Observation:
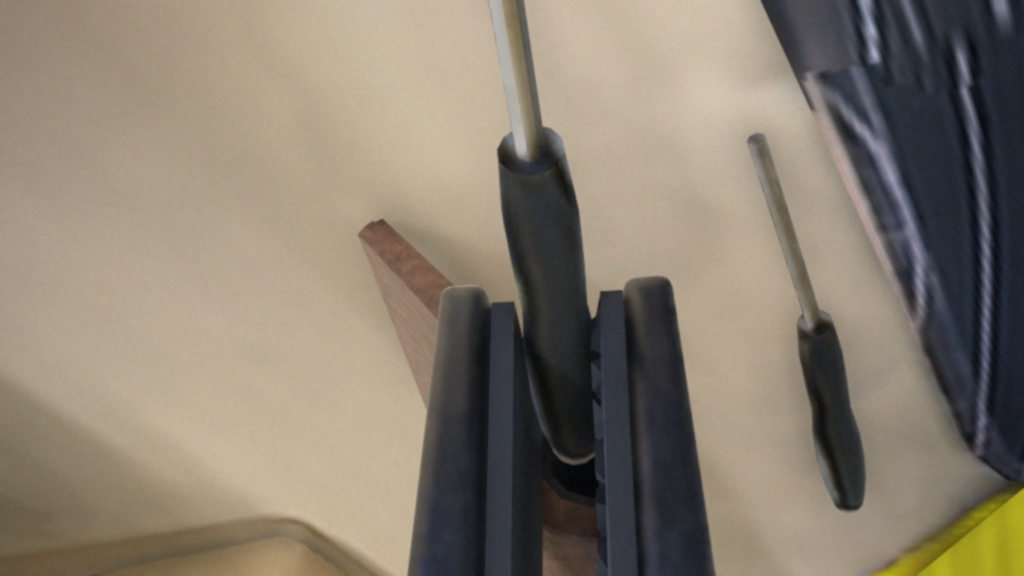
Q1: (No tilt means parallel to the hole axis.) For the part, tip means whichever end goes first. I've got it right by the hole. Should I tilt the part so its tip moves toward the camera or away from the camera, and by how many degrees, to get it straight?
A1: Tip toward the camera, 6°
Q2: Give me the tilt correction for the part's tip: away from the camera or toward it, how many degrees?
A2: Toward the camera, 6°
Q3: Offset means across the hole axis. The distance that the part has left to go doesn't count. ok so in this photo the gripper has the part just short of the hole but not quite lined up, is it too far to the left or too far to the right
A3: too far to the left
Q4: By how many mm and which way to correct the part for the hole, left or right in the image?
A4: 2.1 mm right
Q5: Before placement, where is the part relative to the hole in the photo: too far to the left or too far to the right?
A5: It's too far to the left.
